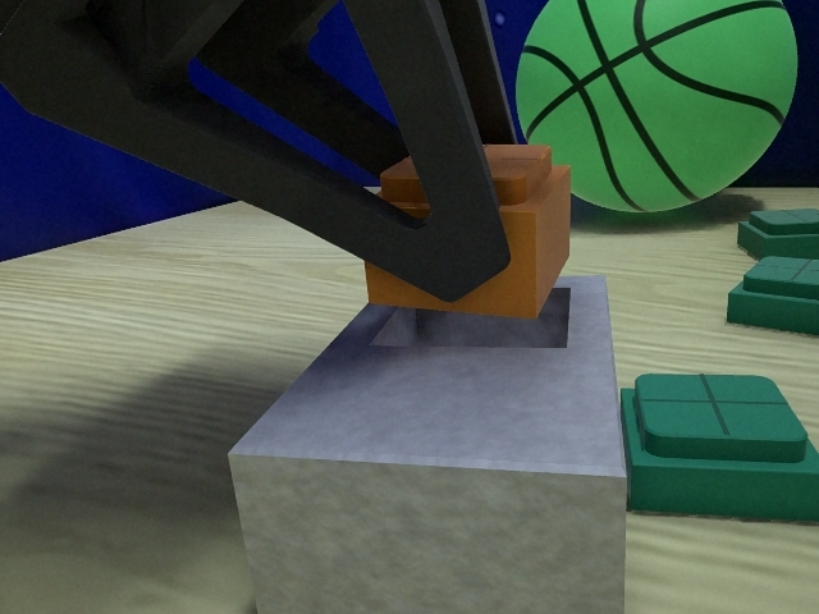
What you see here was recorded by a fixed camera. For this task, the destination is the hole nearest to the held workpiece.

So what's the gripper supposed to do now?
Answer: Swing the held workpiece's upper end 6.3° to the far side, pivoting on its bottom. Turn it 9.1° counterclockwise, as seen from its upper end. Then push it straight in.

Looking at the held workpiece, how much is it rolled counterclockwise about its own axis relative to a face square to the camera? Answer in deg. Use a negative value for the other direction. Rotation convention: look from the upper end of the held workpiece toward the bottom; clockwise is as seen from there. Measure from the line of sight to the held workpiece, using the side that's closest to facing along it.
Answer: -18.3

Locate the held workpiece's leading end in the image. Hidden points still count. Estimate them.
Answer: (474, 278)

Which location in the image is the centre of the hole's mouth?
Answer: (478, 314)

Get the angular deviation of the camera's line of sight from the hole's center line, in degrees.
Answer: 71.0°

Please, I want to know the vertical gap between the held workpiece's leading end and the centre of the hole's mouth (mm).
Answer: 7.4 mm

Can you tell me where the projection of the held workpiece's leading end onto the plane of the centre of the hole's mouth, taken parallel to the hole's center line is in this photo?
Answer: (476, 313)
